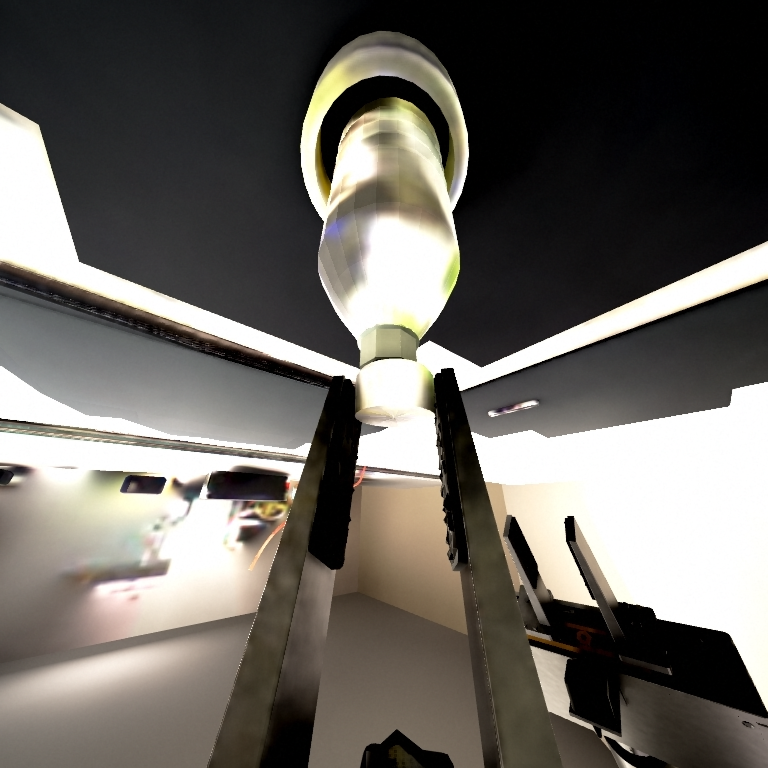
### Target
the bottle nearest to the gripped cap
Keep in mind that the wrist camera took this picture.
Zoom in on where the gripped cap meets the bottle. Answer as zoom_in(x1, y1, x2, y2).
zoom_in(350, 310, 480, 440)
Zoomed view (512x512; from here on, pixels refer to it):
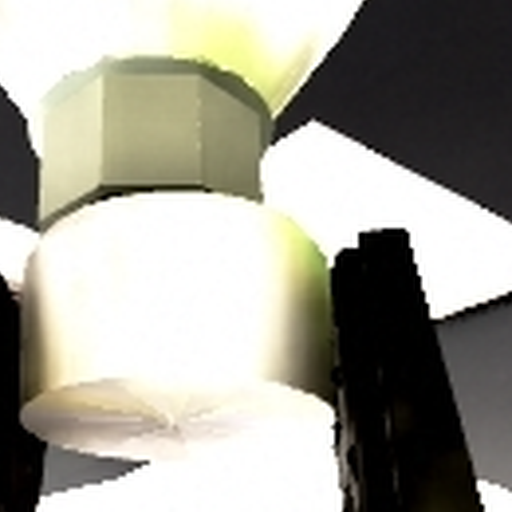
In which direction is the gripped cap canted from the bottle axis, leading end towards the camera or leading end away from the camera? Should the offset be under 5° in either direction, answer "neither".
neither
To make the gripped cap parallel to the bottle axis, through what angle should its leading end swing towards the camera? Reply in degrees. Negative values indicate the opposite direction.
-3
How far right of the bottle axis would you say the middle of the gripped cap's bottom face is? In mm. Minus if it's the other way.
2.3
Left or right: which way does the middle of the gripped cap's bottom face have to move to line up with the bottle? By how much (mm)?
2.3 mm left
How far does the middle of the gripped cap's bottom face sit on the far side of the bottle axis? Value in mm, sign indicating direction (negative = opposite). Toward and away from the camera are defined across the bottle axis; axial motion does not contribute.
-3.4
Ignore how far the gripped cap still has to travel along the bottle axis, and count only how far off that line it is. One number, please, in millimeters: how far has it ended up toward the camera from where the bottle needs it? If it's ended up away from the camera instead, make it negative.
+3.4 mm
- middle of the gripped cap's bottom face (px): (175, 257)
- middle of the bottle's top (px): (152, 243)
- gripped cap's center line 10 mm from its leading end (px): (176, 356)
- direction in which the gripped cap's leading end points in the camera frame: [0.01, -0.92, 0.40]
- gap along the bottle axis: 3.4 mm
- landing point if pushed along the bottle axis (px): (175, 226)
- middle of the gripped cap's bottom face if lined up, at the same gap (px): (152, 274)
